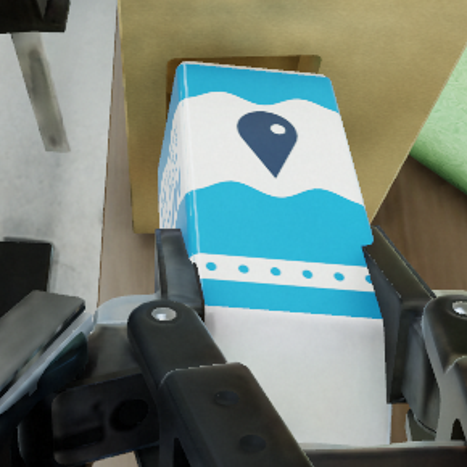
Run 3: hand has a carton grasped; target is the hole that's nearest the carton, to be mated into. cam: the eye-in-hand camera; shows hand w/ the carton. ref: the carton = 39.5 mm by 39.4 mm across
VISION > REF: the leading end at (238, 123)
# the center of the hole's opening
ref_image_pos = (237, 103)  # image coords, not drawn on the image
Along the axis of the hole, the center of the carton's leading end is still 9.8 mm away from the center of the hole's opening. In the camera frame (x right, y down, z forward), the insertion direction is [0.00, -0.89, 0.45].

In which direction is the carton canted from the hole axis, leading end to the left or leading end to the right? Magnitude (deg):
2° left
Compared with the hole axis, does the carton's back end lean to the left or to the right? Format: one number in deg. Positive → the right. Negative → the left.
2
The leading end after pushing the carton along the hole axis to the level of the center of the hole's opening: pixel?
(235, 93)
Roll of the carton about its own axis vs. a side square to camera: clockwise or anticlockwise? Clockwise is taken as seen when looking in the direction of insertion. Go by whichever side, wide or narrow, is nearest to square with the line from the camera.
clockwise
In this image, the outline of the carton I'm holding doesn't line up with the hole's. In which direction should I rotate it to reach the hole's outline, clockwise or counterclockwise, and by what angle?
Counterclockwise, 8°.
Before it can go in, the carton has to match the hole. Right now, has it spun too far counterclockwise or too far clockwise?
clockwise
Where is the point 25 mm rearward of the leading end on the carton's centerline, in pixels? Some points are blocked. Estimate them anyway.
(247, 189)
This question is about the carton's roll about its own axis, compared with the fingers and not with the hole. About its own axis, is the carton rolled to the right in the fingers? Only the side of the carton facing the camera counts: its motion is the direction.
yes
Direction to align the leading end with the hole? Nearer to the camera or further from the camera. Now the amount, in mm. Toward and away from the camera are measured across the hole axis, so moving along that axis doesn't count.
5 mm further
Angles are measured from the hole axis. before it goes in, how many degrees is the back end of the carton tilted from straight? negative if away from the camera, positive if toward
+15°
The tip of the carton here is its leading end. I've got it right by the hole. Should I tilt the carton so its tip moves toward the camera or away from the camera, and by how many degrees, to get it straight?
Tip toward the camera, 15°
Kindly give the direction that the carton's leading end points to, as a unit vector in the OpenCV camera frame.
[0.01, -0.75, 0.67]
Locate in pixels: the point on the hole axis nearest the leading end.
(240, 132)
